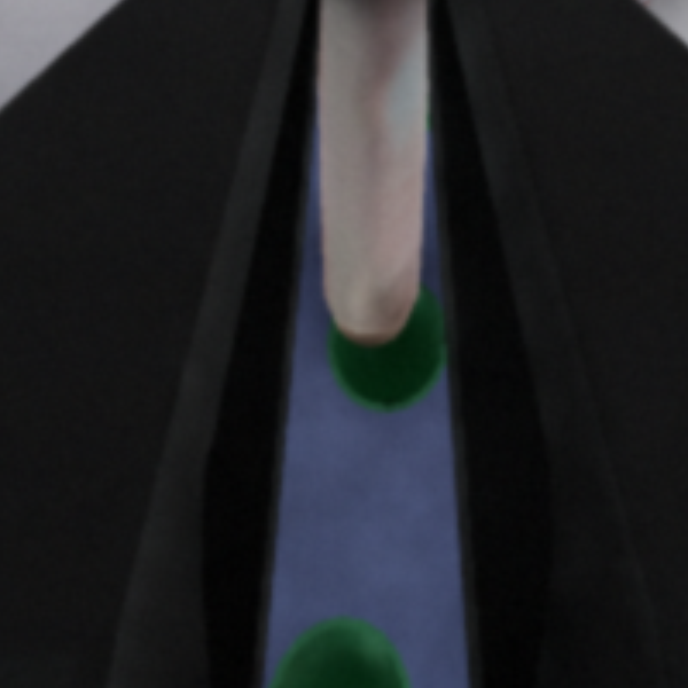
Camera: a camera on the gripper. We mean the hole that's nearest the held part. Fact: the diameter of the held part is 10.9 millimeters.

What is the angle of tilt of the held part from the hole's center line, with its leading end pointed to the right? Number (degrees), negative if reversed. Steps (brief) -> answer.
Leading end at [371, 301]
50 mm back along its center line: [373, 27]
If it were straight, that would be at [360, 44]
The difference has a component of 14.0 px to the right
At about 10.45 px/mm, that's 14.0 / 10.45 = 1.3 mm
Its tail end leans asin(1.3 / 50) = 1° that way, so its leading end points to the left
=> -1
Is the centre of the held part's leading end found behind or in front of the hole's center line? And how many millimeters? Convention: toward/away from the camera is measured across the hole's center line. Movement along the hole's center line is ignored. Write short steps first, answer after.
Leading end at [371, 301], hole at [388, 339]
Gap along the axis ≈ 1.8 mm
Pushed straight in, it lands at [371, 309]
Its miss has a component of 31.4 px away from the viewer
Scale that way ≈ 9.76 px/mm
Offset = 31.4 / 9.76 = 3.2 mm
=> behind, 3.2 mm
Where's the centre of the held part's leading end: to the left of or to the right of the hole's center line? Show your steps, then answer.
Leading end at [371, 301], hole at [388, 339]
Gap along the axis ≈ 1.8 mm
Pushed straight in, it lands at [371, 309]
Its miss has a component of 15.3 px to the left
Scale that way ≈ 8.64 px/mm
Offset = 15.3 / 8.64 = 1.8 mm
=> left
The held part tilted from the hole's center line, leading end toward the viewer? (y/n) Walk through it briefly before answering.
If it were straight, the held part would be seen about 24° from end-on
It's seen about 26° from end-on
Its tail end leans 26 - 24 = 2° away from the viewer, so its leading end points toward the viewer
=> yes
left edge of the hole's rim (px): [332, 344]
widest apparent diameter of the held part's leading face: 87 px
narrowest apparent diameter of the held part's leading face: 78 px
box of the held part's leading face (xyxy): [331, 259, 411, 346]
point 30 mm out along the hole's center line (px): [384, 200]
